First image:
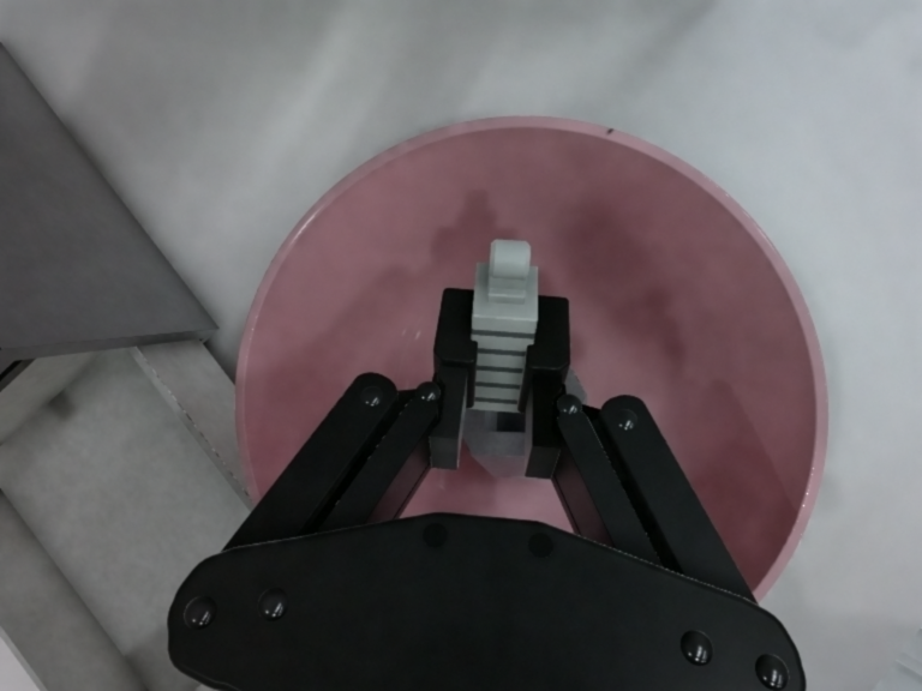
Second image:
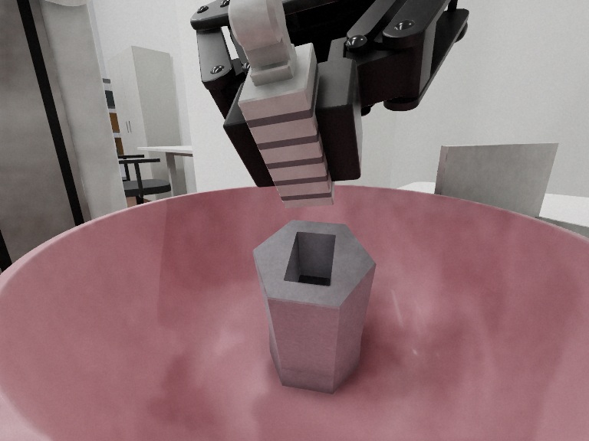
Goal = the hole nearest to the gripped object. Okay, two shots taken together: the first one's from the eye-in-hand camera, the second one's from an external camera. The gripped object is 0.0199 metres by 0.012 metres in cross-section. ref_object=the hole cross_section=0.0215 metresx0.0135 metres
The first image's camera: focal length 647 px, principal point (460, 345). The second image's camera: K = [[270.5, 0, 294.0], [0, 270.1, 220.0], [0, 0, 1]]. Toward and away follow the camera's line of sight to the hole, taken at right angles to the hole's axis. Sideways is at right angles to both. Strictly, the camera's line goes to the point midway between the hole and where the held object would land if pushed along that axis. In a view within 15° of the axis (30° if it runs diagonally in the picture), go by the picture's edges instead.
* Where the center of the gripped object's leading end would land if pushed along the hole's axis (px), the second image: (313, 249)
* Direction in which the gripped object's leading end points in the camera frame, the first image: [-0.02, 0.61, 0.80]
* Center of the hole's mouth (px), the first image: (511, 392)
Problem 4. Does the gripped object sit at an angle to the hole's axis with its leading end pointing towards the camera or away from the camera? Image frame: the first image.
Towards
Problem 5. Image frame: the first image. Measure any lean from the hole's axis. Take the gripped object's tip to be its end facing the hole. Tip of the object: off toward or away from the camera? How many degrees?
Toward, 14°
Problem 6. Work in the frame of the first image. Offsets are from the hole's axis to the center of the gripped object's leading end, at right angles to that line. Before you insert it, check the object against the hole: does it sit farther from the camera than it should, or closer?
Closer
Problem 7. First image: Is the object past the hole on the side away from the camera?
No
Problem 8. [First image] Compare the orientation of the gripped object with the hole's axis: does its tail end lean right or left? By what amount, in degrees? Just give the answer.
Right, 17 degrees
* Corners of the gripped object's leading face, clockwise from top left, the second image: (294, 150), (336, 144), (333, 205), (285, 208)
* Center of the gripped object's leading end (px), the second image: (312, 175)
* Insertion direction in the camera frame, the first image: [0.18, 0.31, 0.93]
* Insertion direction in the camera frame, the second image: [0.06, 0.77, 0.64]
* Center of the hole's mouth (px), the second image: (311, 256)
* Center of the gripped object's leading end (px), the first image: (496, 373)
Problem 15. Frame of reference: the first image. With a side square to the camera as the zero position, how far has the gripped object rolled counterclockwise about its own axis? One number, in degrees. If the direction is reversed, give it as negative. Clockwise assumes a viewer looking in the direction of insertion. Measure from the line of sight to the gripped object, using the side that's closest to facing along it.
3
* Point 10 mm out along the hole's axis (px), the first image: (507, 382)
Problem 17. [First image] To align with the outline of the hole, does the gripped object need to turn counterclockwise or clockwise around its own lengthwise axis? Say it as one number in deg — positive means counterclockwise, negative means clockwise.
-1
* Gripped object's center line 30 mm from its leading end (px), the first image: (506, 282)
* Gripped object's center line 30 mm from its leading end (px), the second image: (272, 59)
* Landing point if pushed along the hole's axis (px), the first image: (510, 402)
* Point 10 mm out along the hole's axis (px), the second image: (311, 232)
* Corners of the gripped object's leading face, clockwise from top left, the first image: (473, 337), (524, 340), (522, 413), (467, 409)
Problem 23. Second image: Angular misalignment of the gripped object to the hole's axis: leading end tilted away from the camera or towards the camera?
Away
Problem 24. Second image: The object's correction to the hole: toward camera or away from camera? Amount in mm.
Toward camera, 2.7 mm.
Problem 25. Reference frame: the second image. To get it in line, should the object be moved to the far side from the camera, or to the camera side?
To the camera side, 2.7 mm.
